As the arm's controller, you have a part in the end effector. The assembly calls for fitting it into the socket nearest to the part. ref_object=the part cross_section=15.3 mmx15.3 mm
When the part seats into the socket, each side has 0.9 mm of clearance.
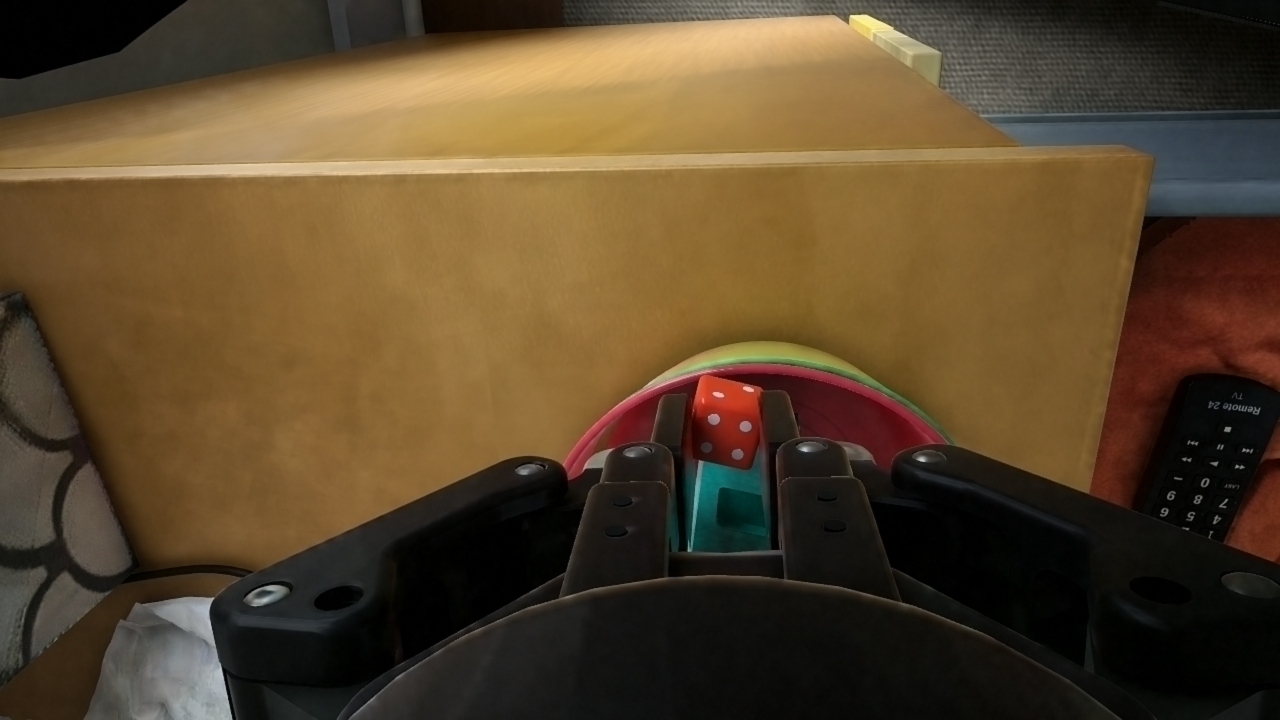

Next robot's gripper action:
Tilt the part's rear end 3° toward the camera, pivoting on its leading end. Twist it 3° clockwise, as seen from its rear end. Move the part 11 mm right and 3 mm away from the camera. Then guide it straight in.

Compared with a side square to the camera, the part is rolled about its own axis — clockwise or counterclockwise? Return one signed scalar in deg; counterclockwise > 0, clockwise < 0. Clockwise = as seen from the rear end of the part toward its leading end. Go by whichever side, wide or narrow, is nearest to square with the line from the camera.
7

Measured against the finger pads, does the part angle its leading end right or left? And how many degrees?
Left, 16°

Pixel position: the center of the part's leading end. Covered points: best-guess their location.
(717, 451)

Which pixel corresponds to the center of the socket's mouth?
(752, 512)

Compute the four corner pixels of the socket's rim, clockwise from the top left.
(719, 486), (786, 500), (788, 541), (715, 525)

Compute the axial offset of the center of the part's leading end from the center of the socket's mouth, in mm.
16 mm

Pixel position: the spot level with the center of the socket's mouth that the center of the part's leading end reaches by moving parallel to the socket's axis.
(704, 507)

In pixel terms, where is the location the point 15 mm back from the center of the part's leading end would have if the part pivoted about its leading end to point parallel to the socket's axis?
(731, 393)

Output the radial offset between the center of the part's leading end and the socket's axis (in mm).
12 mm
